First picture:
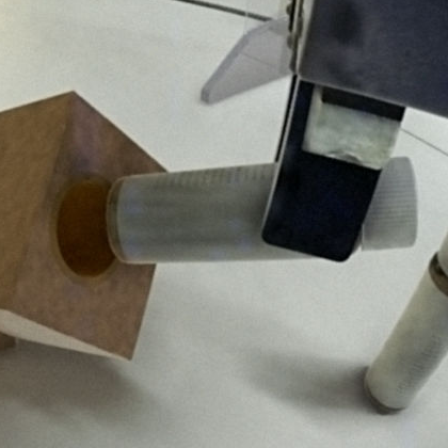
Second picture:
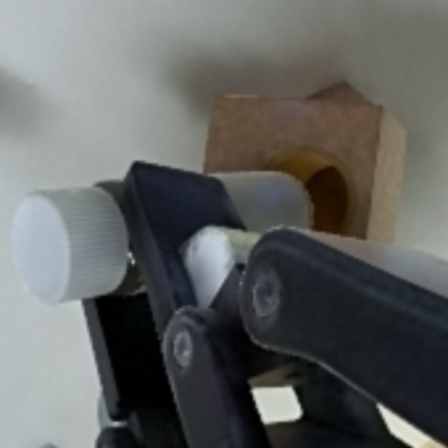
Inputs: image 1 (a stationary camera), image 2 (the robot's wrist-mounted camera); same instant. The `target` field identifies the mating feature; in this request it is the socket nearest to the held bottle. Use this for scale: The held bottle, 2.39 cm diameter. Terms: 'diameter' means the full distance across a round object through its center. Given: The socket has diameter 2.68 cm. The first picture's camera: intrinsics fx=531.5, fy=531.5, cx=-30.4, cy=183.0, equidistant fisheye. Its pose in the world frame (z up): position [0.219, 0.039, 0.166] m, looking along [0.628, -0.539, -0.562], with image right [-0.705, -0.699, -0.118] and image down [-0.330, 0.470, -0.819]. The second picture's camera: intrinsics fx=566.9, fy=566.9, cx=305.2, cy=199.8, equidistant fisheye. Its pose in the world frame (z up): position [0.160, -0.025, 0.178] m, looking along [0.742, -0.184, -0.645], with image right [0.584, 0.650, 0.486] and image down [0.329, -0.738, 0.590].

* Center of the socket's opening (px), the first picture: (90,229)
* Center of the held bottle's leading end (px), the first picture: (121,220)
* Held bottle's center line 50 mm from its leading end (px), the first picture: (304,209)
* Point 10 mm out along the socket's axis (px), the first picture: (119,228)
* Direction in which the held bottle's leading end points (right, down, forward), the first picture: [-0.77, 0.08, 0.63]
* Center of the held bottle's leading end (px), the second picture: (280,213)
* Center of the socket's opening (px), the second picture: (303,200)
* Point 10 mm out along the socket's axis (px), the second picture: (292,199)
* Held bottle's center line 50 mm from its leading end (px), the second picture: (147,232)
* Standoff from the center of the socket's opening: 6 mm
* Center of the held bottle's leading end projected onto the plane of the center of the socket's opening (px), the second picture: (287,213)
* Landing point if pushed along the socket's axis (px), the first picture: (104,220)

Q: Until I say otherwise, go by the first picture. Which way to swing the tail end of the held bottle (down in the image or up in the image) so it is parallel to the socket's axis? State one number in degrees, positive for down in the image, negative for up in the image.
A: +1

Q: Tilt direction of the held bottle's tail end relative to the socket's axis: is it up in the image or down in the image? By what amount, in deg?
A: Up, 1 deg

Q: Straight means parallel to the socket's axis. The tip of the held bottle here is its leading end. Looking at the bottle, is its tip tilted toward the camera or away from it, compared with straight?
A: toward

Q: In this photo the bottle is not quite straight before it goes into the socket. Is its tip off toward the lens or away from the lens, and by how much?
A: Toward the lens, 16°

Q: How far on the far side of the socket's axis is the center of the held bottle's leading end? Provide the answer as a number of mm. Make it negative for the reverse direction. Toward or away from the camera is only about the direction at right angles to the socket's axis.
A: +6

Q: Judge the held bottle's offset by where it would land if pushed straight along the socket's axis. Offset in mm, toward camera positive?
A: -6 mm
